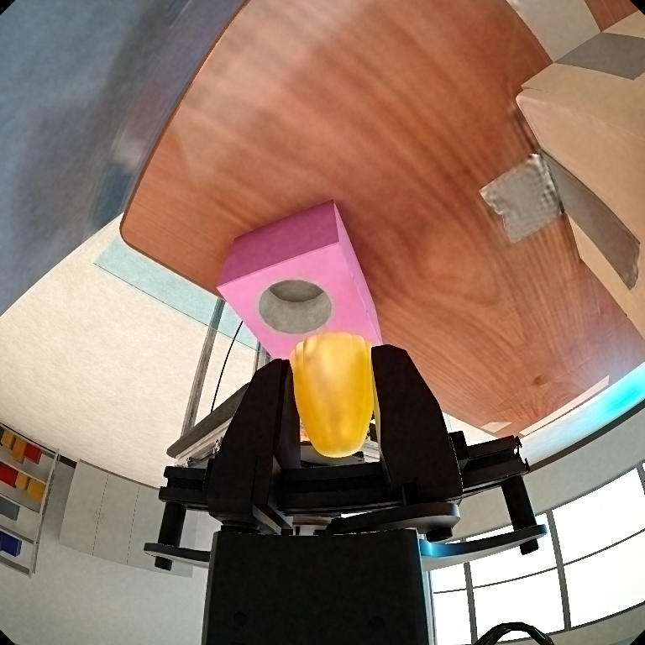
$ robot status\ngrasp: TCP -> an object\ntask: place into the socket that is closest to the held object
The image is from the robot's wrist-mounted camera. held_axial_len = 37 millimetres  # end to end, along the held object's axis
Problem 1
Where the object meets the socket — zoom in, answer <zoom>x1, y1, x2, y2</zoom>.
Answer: <zoom>170, 200, 500, 530</zoom>
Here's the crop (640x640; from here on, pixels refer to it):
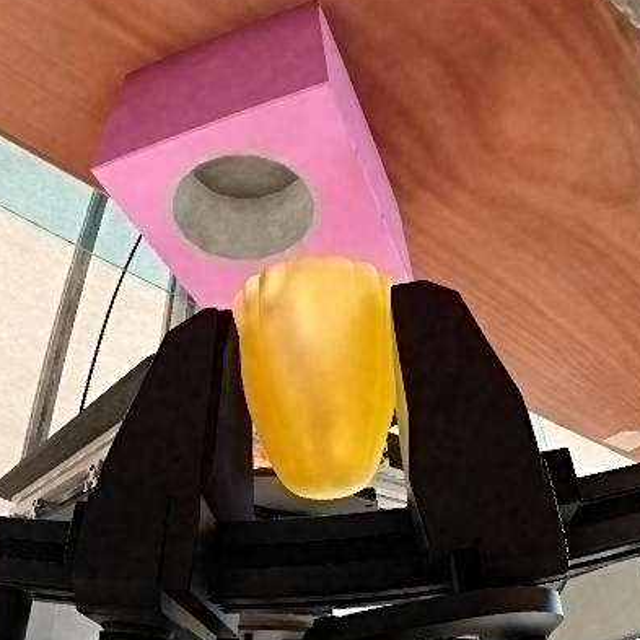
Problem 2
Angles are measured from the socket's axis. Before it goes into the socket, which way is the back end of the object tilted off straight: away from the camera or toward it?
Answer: The back end is tilted 5° away from the camera.
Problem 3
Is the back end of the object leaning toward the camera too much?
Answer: No
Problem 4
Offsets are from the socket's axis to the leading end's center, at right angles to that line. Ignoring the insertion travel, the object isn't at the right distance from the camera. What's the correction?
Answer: Move it farther from the camera.
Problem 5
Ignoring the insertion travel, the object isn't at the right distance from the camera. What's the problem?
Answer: It's too close to the camera.
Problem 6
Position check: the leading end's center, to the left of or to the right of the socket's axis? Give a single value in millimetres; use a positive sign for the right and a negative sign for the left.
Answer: 15
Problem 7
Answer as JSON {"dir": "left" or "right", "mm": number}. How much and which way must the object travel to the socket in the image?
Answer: {"dir": "left", "mm": 15}
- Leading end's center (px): (314, 302)
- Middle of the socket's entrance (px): (242, 211)
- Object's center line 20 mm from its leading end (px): (321, 400)
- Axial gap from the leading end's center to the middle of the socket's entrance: 29 mm
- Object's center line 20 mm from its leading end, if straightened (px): (319, 395)
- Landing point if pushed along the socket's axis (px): (308, 200)
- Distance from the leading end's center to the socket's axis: 15 mm
